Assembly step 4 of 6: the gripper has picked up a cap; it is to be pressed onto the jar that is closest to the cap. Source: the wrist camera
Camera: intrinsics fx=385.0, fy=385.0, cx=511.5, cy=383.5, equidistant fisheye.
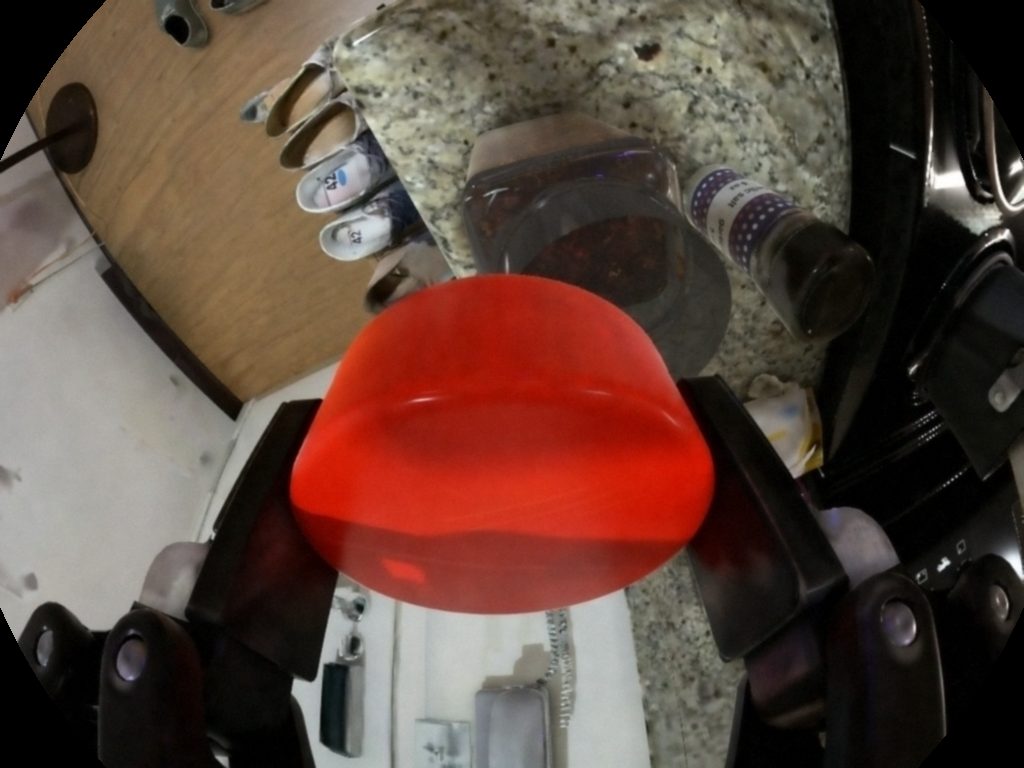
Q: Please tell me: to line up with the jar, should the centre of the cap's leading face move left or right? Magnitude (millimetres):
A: right, 25.2 mm

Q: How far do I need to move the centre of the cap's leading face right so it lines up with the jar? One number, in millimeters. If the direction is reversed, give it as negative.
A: +25.2

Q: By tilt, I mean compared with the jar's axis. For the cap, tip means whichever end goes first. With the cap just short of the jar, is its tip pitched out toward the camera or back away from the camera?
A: Back away from the camera

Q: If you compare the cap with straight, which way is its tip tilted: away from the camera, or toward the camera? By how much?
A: Away from the camera, 6 degrees

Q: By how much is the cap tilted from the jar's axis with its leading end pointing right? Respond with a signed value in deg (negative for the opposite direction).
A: -1

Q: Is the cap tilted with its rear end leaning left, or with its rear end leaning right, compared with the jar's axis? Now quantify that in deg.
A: right, 1°
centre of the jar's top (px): [622, 335]
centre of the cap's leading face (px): [502, 433]
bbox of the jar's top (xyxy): [496, 216, 731, 418]
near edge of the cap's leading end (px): [438, 280]
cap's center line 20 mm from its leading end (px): [506, 541]
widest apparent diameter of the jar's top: 243 px
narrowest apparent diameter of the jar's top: 191 px
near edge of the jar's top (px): [607, 217]
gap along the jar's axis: 19.8 mm
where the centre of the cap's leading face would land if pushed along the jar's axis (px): [498, 355]
